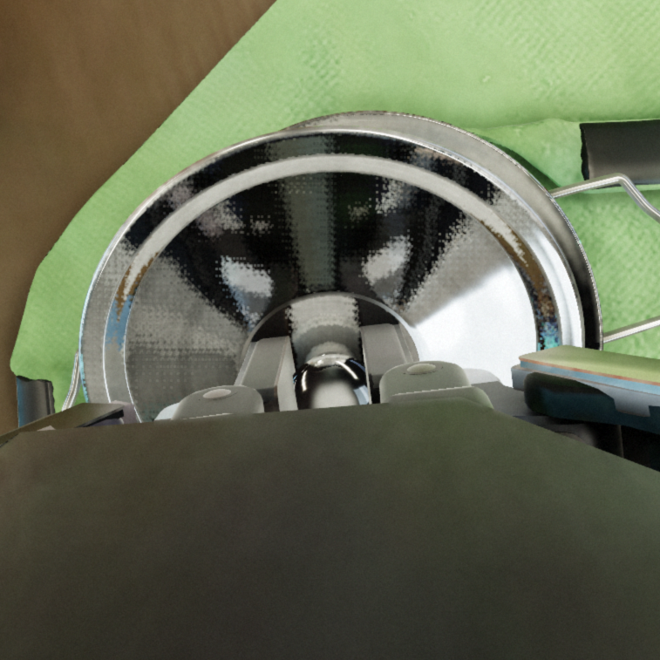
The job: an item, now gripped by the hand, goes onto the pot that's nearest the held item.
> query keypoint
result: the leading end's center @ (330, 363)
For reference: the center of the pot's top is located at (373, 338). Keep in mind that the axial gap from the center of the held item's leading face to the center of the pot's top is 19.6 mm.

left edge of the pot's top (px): (143, 337)
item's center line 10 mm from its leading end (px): (333, 392)
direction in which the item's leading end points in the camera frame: [0.00, -0.38, 0.92]
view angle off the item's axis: 32°
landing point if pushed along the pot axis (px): (327, 348)
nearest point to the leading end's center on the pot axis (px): (381, 352)
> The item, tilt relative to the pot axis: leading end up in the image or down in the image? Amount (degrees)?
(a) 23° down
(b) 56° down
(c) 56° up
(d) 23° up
d
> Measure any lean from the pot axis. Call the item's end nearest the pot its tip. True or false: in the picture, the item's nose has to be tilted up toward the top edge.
False
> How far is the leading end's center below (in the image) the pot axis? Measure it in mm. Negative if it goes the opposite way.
2
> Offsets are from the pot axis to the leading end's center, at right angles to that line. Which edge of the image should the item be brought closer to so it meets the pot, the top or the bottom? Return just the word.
top
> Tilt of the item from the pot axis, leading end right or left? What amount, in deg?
left, 1°
